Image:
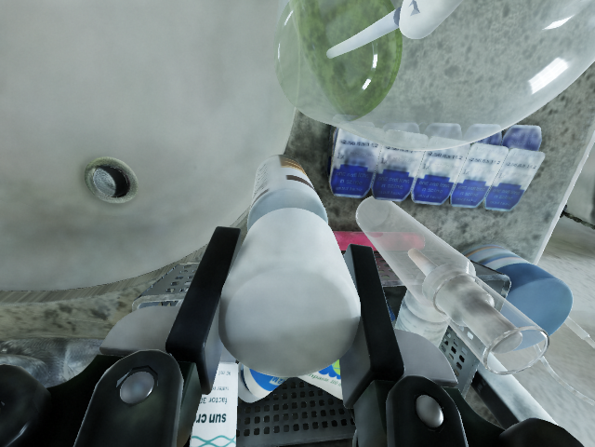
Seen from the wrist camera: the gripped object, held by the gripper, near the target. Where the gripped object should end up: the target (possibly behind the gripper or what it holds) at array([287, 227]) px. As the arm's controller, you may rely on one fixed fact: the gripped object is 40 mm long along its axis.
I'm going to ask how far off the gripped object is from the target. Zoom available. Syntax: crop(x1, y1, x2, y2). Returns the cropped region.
crop(200, 160, 430, 390)
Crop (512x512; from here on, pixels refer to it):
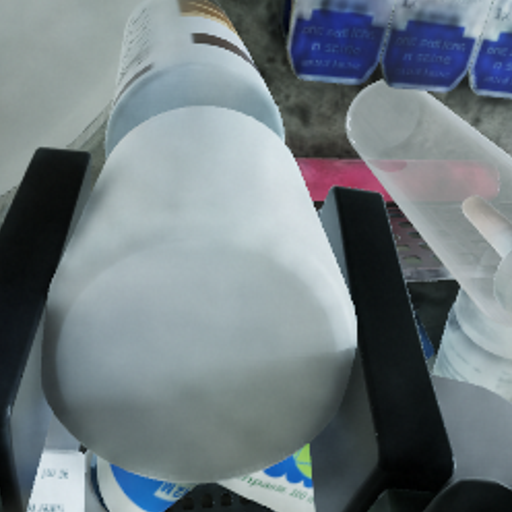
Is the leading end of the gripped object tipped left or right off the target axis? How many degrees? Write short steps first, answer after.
Leading end at (200, 204)
30 mm back along its center line: (198, 309)
If it were straight, that would be at (217, 332)
The difference has a component of 16.2 px left
At about 8.41 px/mm, that's 16.2 / 8.41 = 1.9 mm
Its back end leans asin(1.9 / 30) = 4° that way, so its leading end points right
Answer: right, 4 degrees
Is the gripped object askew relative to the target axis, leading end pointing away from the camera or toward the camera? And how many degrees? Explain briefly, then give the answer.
If it were straight, the gripped object would be seen about 31° from end-on
It's seen about 24° from end-on
Its back end leans 31 - 24 = 7° toward the camera, so its leading end points away from the camera
Answer: away, 7 degrees
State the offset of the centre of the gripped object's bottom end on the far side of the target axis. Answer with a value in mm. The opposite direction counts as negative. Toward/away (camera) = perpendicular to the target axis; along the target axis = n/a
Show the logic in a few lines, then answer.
Leading end at (200, 204), target at (195, 149)
Gap along the axis ≈ 17.1 mm
Pushed straight on, it lands at (194, 159)
Its miss has a component of 9.9 px away from the camera
Scale that way ≈ 4.7 px/mm
Offset = 9.9 / 4.7 = 2.1 mm
Answer: 2.1
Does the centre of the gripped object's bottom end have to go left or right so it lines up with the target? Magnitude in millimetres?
right, 0.6 mm
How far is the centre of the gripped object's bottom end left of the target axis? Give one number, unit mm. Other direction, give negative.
0.6
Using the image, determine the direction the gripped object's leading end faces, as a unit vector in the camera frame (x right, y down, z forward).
[-0.02, -0.31, 0.95]
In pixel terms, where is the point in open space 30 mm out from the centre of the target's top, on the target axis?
(208, 237)
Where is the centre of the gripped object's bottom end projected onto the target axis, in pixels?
(202, 193)
